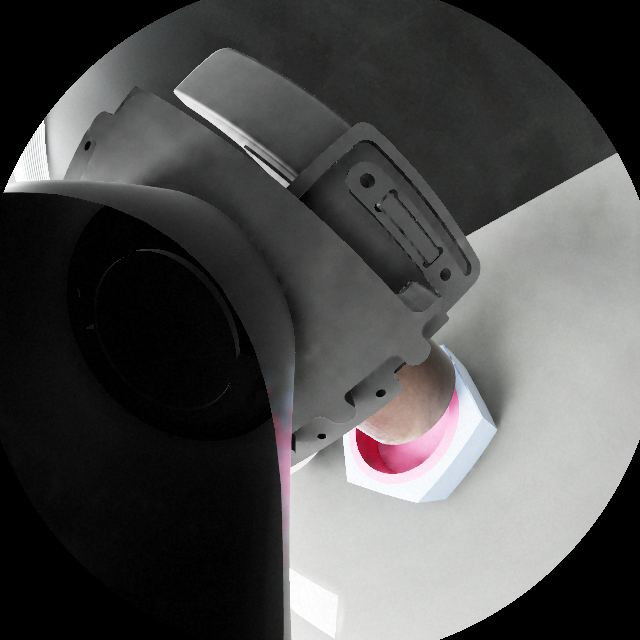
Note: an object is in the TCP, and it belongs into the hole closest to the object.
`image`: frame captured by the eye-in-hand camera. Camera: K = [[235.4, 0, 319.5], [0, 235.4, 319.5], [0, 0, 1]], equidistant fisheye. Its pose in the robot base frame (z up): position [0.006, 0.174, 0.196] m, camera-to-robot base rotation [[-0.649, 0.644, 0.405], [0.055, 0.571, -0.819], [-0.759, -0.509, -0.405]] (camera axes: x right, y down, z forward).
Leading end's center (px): (406, 392)
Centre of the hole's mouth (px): (397, 418)
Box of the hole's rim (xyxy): [355, 367, 448, 473]
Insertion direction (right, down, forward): [0.76, 0.51, 0.41]
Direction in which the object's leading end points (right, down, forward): [0.74, 0.62, 0.28]
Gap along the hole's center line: 9.1 mm
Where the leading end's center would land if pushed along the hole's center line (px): (412, 396)
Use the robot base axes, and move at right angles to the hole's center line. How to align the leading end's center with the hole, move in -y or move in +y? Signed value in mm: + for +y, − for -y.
+9.3
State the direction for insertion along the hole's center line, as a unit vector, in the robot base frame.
[0.00, 0.00, -1.00]
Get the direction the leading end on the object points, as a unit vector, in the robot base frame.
[0.03, 0.16, -0.99]
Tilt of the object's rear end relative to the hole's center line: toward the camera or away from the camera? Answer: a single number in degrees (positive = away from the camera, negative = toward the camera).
+7
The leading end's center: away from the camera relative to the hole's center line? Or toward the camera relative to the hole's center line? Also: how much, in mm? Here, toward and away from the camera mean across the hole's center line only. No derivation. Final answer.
Toward, 3.2 mm
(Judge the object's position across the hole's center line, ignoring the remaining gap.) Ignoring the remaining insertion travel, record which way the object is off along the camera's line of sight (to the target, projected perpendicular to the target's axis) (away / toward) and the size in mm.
Toward, 3.2 mm
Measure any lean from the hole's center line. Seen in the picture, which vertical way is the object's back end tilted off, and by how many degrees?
Up, 7°
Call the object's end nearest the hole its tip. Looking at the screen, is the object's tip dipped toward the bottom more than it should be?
Yes
